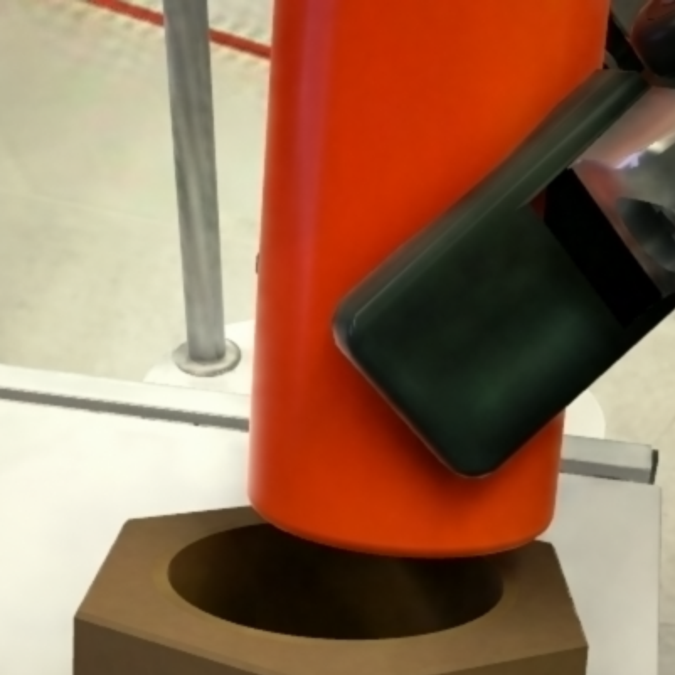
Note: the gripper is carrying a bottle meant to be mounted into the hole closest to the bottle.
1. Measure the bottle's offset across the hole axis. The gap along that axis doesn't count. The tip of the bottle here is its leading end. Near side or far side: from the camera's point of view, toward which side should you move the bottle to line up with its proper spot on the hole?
Near side
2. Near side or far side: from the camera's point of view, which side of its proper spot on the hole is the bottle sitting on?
Far side
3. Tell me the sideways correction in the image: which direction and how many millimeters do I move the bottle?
Left, 6.6 mm
